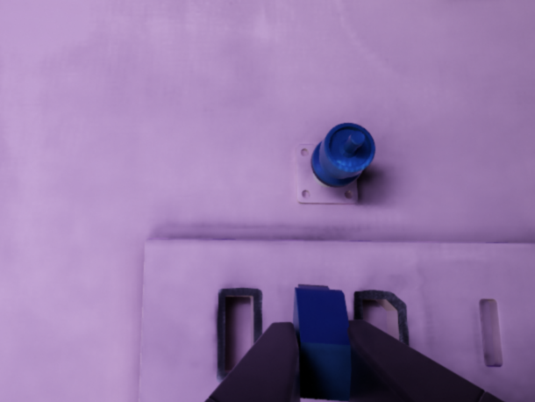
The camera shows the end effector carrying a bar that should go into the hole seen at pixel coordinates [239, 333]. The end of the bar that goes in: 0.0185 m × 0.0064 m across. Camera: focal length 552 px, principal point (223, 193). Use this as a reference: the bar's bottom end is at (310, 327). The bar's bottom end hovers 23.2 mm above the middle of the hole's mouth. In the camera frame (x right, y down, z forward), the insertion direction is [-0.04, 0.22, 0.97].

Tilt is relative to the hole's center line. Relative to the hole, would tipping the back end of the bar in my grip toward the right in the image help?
Yes

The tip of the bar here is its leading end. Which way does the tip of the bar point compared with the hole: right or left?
Right

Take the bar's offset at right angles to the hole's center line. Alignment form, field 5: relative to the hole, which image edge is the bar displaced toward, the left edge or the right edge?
Right edge

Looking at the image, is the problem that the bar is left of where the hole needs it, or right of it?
It's right of it.

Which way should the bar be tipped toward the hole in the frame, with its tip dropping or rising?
dropping

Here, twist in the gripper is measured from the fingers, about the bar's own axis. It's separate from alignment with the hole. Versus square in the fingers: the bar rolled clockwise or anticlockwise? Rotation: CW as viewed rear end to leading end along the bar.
Clockwise

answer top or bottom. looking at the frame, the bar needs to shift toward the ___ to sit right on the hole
bottom

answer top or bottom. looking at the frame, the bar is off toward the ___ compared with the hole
top
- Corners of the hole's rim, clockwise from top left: (224, 294), (254, 295), (254, 373), (224, 373)
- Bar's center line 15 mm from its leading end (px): (318, 350)
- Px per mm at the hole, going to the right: 3.9
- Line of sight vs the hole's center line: 4°
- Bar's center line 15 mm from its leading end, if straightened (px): (326, 328)
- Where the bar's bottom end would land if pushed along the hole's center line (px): (292, 325)
